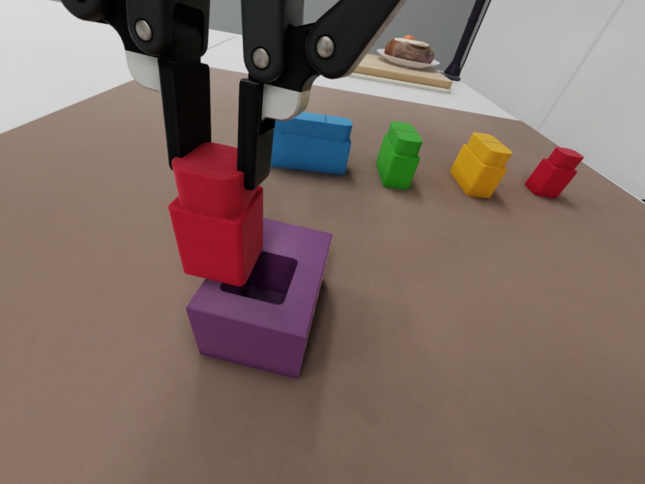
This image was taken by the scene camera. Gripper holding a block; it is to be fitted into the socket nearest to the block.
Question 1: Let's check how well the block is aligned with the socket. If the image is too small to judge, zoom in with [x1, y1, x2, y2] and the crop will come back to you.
[80, 150, 360, 430]
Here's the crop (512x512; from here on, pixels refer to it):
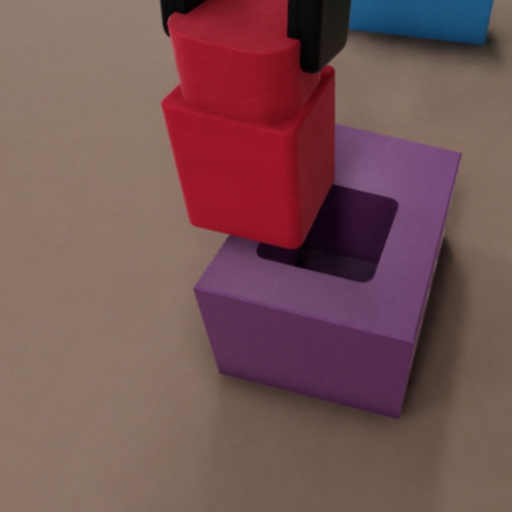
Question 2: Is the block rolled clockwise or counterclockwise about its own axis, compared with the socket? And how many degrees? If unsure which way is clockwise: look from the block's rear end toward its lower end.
1° counterclockwise
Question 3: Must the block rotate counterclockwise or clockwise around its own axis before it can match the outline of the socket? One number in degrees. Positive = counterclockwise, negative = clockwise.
-1
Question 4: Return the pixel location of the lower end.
[267, 198]
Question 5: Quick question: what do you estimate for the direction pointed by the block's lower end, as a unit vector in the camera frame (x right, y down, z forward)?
[-0.16, 0.73, 0.66]
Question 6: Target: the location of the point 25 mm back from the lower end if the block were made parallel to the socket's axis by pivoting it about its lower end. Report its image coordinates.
[258, 127]
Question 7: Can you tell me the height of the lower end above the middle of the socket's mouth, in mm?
1.7
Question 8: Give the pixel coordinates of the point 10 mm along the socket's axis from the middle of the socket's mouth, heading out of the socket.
[332, 200]
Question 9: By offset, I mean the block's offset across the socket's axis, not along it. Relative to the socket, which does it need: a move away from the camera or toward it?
toward
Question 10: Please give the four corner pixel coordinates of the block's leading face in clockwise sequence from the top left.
[239, 151], [337, 174], [299, 252], [184, 225]
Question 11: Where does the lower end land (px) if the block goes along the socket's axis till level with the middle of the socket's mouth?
[267, 202]
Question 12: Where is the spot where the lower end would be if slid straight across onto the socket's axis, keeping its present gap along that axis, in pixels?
[332, 221]
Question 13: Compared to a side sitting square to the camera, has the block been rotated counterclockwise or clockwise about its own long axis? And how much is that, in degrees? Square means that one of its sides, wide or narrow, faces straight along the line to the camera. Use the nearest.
28° clockwise
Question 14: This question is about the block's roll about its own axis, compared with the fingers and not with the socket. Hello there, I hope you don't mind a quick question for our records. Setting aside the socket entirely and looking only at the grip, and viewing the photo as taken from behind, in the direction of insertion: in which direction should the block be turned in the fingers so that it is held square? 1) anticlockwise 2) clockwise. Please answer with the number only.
2
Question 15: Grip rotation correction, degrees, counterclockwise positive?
-2°
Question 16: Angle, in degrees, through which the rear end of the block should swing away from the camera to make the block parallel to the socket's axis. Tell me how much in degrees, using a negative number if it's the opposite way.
+1
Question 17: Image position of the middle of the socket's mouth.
[332, 225]
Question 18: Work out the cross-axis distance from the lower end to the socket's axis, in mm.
20.3
